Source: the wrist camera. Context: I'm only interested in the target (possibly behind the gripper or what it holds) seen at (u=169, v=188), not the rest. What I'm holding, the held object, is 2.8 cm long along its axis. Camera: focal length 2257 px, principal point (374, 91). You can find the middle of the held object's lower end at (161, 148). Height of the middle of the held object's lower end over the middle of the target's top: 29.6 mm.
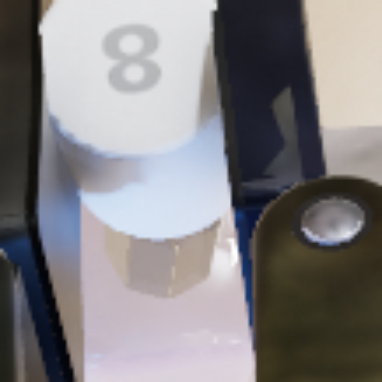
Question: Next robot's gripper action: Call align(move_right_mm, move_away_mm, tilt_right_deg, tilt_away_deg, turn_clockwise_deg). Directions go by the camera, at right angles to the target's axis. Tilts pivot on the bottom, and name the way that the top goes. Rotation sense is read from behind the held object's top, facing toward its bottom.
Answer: align(1.2, 4.4, 6, 1, 0)
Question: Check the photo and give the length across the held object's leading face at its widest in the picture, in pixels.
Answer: 188 px
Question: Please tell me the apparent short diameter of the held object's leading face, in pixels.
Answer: 179 px
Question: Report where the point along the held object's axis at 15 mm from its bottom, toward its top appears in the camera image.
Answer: (146, 102)
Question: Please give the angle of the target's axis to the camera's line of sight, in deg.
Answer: 16°
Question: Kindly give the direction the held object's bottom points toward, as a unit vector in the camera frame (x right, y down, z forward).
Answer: [0.00, 0.29, 0.96]
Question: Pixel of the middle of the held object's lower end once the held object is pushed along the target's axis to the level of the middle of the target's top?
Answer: (153, 226)
